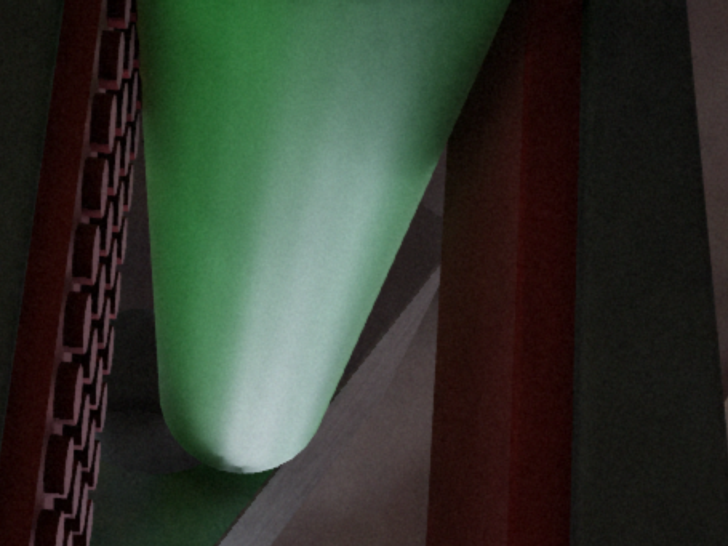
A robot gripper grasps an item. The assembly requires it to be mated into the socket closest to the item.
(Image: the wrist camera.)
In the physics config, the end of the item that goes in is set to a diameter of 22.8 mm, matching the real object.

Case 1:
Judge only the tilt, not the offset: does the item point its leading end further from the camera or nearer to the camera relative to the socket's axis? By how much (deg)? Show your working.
If it were straight, the item would be seen about 33° from end-on
It's seen about 16° from end-on
Its tail end leans 33 - 16 = 17° nearer to the camera, so its leading end points further from the camera
Answer: 17° further

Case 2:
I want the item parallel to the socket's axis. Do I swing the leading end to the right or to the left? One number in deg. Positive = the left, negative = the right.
3

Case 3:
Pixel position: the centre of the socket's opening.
(151, 388)

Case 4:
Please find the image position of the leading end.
(242, 394)

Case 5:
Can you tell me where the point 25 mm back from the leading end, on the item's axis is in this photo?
(252, 336)

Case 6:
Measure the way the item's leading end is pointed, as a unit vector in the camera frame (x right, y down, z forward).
[-0.05, 0.22, 0.97]

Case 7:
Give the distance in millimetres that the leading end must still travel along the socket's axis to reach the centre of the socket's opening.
3.2 mm

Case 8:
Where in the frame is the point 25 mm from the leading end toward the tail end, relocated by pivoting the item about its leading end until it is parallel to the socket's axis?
(275, 285)

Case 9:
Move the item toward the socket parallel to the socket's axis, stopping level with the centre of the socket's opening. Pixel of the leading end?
(238, 405)
